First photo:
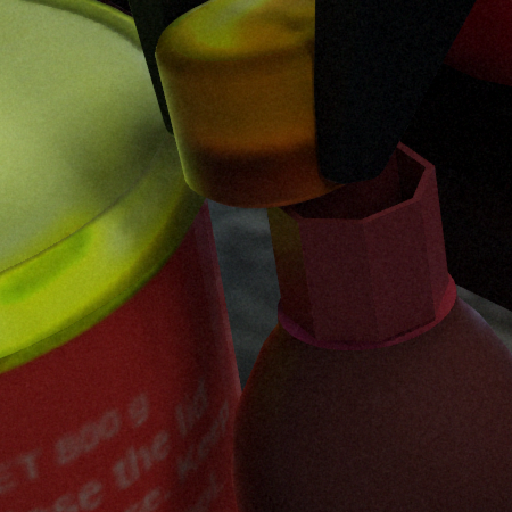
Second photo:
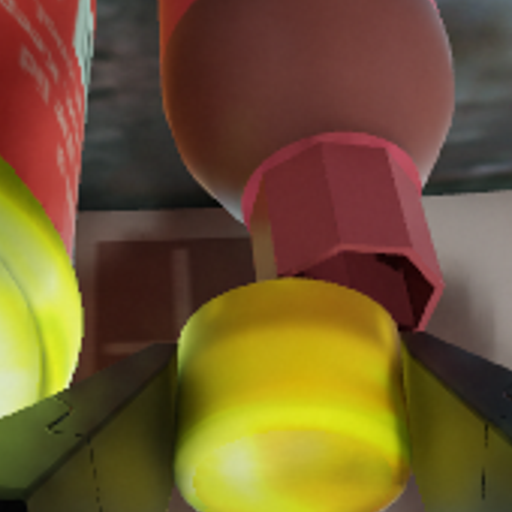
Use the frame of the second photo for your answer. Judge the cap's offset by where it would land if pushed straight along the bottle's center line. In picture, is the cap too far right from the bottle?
No
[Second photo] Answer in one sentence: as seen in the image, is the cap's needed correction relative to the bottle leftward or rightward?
Its needed correction is rightward.
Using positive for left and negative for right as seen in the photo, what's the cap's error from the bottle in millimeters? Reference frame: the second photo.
+10.7 mm
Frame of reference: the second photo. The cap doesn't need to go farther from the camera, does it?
No, it doesn't.
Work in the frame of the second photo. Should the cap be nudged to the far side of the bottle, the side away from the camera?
No
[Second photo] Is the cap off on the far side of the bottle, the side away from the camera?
Yes
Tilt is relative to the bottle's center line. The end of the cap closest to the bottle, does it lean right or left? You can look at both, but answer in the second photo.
It leans right.
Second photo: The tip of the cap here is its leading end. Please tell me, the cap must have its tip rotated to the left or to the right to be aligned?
To the left.
